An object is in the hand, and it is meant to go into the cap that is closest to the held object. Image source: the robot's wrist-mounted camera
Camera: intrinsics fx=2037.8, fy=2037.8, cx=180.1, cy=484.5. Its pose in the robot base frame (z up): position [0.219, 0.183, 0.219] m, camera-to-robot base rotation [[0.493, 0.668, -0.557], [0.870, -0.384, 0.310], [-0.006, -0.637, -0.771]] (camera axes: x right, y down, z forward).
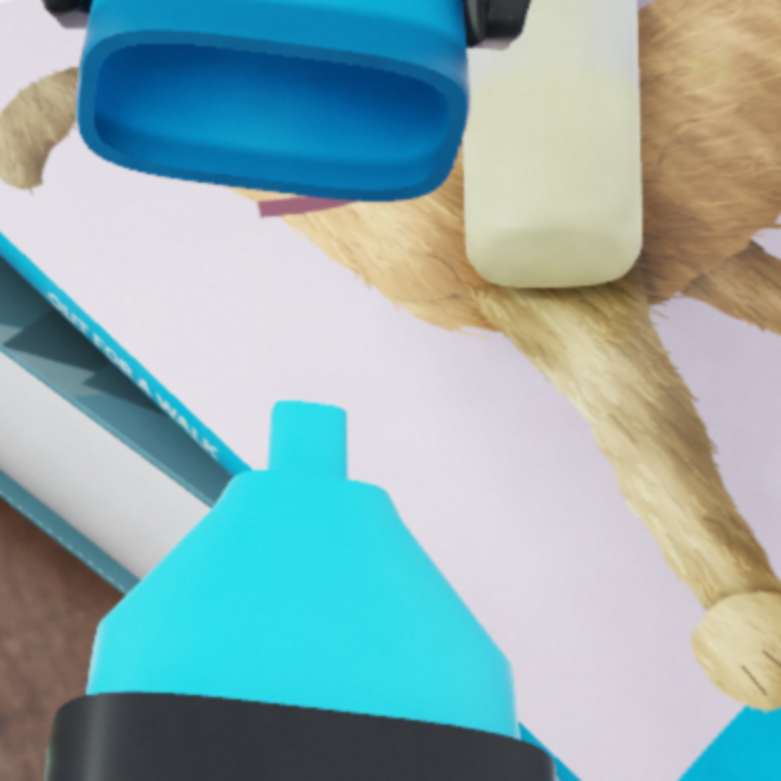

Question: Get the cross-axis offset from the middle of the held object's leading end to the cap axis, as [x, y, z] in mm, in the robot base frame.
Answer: [-1.9, -2.9, 0.4]

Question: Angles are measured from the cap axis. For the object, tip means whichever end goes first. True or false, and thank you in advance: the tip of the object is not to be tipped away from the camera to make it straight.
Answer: False

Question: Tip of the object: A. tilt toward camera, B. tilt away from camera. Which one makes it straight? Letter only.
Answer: B

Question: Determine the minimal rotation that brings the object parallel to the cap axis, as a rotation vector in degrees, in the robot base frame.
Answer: [-1, -2, 0]

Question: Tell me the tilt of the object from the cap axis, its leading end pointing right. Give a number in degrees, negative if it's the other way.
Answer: 0

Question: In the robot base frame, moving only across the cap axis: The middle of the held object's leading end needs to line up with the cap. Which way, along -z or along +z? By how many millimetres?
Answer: +z, 0.4 mm
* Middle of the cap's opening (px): (270, 118)
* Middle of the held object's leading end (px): (309, 403)
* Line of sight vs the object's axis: 51 degrees
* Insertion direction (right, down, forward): [0.07, -0.78, 0.62]
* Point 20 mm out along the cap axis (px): (257, 330)
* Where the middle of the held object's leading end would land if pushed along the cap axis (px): (320, 125)
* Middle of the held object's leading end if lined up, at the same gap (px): (253, 396)
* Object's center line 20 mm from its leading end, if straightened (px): (298, 676)
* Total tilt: 2 degrees
